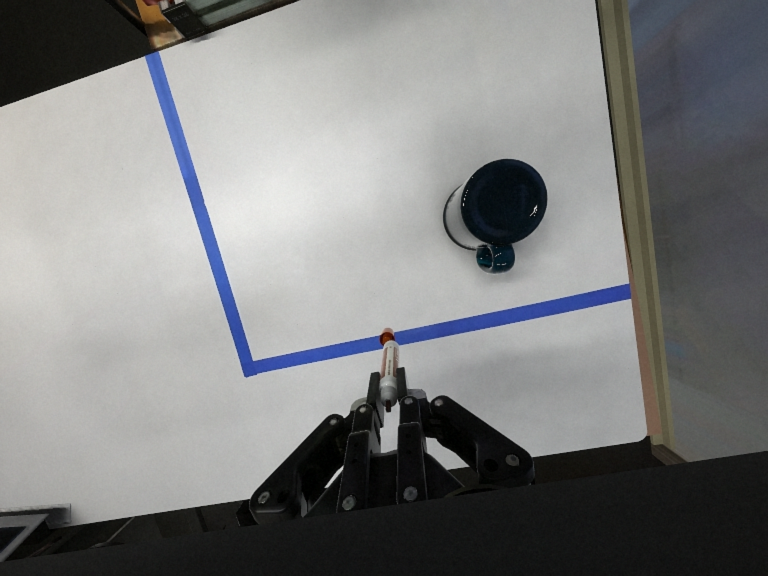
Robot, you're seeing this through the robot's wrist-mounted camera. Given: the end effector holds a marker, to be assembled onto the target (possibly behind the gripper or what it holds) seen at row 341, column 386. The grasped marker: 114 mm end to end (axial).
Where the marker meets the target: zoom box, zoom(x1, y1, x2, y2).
zoom(340, 300, 440, 400)
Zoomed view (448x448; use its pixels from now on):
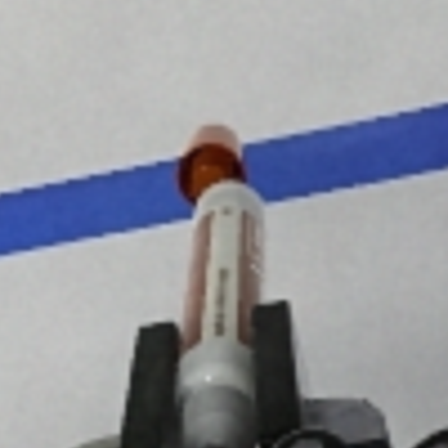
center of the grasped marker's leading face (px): [230, 214]
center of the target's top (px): [210, 184]
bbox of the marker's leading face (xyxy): [195, 180, 265, 247]
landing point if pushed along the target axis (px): [230, 210]
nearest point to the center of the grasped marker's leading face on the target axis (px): [209, 188]
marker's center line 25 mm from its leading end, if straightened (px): [226, 255]
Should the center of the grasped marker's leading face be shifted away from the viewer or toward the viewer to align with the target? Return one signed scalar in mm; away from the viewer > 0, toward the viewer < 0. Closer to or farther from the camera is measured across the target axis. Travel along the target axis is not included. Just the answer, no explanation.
-6
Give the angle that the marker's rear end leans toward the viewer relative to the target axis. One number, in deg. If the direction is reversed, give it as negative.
0
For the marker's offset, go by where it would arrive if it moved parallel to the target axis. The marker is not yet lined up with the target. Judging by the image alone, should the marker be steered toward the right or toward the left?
Toward the left
